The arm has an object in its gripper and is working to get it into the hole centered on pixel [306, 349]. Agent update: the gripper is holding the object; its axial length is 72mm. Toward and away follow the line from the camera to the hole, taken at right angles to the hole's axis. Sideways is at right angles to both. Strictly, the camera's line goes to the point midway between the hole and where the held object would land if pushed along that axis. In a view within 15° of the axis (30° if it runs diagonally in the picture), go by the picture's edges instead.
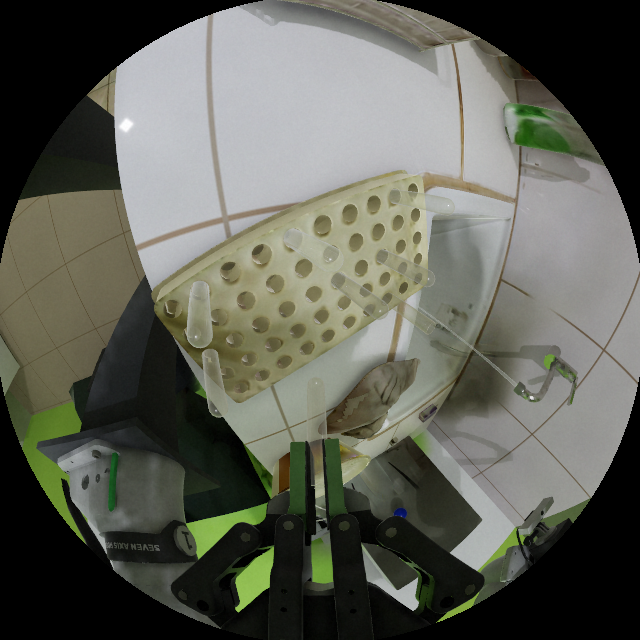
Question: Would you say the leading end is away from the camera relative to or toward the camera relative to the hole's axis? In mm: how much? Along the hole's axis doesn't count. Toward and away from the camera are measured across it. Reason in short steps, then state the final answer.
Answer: Leading end at x=315, y=378, hole at x=306, y=349
Gap along the axis ≈ 35.6 mm
Pushed straight in, it lands at x=295, y=347
Its miss has a component of 7.0 px toward the camera
Scale that way ≈ 0.89 px/mm
Offset = 7.0 / 0.89 = 7.9 mm
Answer: Toward, 7.9 mm
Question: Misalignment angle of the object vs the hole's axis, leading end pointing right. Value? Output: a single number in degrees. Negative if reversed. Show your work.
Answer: Leading end at x=315, y=378
50 mm back along its center line: x=317, y=449
If it were straight, that would be at x=356, y=438
The difference has a component of 37.5 px left
At about 1.82 px/mm, that's 37.5 / 1.82 = 20.6 mm
Its back end leans asin(20.6 / 50) = 24° that way, so its leading end points right
Answer: 24
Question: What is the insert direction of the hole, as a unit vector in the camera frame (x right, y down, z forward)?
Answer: [-0.45, -0.50, 0.74]
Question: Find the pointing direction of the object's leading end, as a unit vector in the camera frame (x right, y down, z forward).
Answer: [-0.03, -0.60, 0.80]
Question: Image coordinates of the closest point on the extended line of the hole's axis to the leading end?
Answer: x=327, y=379
